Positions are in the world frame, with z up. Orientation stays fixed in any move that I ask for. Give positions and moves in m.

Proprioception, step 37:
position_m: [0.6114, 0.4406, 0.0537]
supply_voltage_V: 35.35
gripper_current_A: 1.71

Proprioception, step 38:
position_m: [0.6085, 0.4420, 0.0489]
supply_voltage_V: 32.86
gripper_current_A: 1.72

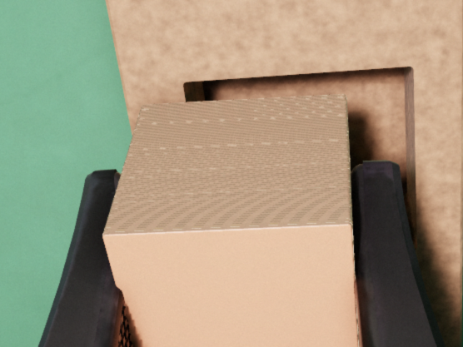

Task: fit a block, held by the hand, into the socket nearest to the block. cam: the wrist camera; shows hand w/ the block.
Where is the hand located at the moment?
[0.6085, 0.4420, 0.0489]

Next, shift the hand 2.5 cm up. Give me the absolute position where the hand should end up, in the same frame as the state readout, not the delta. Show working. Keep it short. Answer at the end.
Now at [0.6085, 0.4420, 0.0489]
Move by [0.0000, 0.0000, 0.0250]
x: 0.6085 + 0.0000 = 0.6085
y: 0.4420 + 0.0000 = 0.4420
z: 0.0489 + 0.0250 = 0.0739
Answer: [0.6085, 0.4420, 0.0739]

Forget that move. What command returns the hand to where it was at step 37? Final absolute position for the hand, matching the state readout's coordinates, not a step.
[0.6114, 0.4406, 0.0537]

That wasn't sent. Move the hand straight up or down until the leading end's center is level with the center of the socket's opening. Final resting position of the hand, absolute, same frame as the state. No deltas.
[0.6085, 0.4420, 0.0457]
